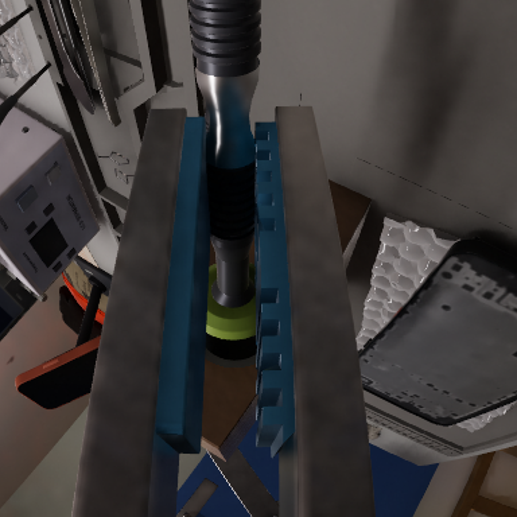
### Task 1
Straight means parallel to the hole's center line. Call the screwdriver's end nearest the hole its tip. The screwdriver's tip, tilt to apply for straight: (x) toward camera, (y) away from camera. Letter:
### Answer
y

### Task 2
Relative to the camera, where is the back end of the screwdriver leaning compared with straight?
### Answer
Away from the camera

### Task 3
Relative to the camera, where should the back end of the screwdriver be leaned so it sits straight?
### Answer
Toward the camera

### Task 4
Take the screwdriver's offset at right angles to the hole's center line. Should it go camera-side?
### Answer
No.

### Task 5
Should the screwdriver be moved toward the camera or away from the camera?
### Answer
away from the camera
